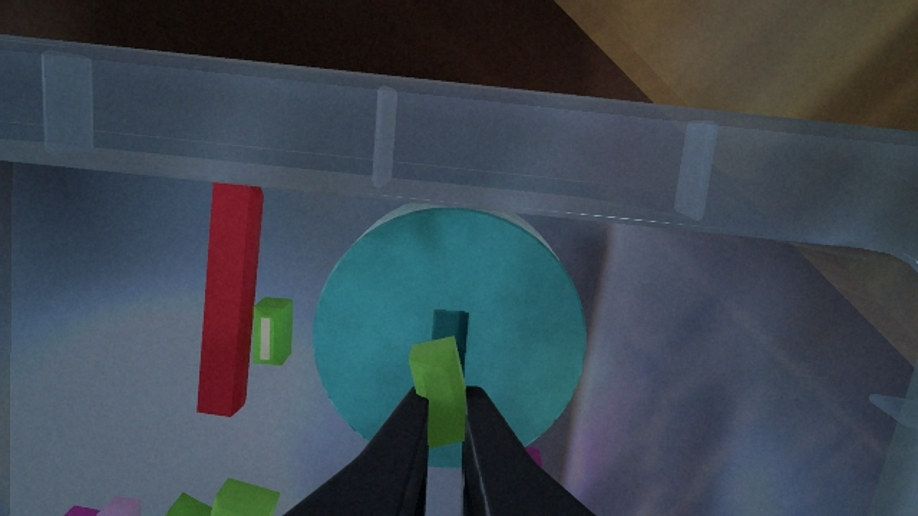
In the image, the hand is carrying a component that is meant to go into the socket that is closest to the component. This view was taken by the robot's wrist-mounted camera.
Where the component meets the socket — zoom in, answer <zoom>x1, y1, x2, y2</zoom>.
<zoom>270, 210, 540, 480</zoom>
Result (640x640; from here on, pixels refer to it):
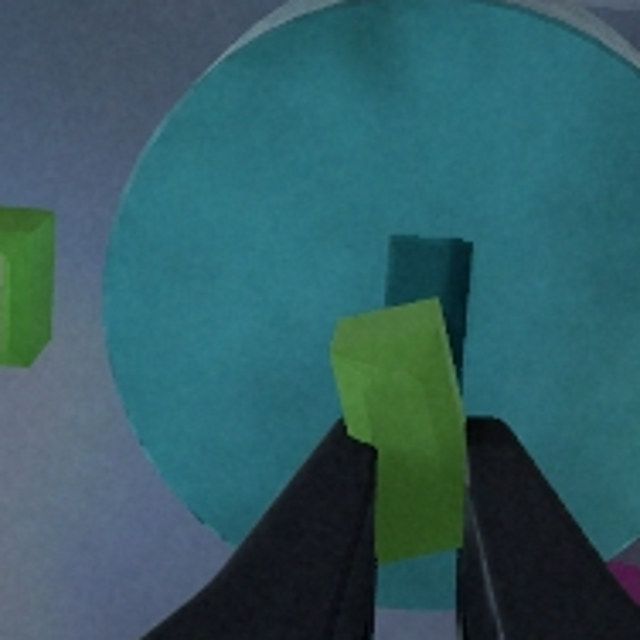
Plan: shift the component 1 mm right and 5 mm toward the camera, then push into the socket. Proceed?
Not yet. That move goes the wrong way. Swing the component's tail end 6 deg away from the camera, pivoting on its leading end. Turn it 17 deg clockwise, as seen from its tail end. Move the component 1 mm right and 5 mm away from the camera. Then slide it straight in.
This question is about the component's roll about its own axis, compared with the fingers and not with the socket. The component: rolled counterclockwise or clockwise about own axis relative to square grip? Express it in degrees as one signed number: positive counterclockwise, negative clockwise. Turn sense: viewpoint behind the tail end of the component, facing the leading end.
15
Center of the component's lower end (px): (410, 407)
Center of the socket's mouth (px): (425, 316)
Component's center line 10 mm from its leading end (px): (408, 449)
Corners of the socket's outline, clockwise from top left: (389, 234), (474, 240), (461, 397), (378, 391)
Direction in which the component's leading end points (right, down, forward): [-0.01, -0.10, 0.99]
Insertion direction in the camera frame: [0.01, -0.20, 0.98]
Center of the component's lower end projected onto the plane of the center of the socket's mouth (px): (423, 270)
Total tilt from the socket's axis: 6 deg
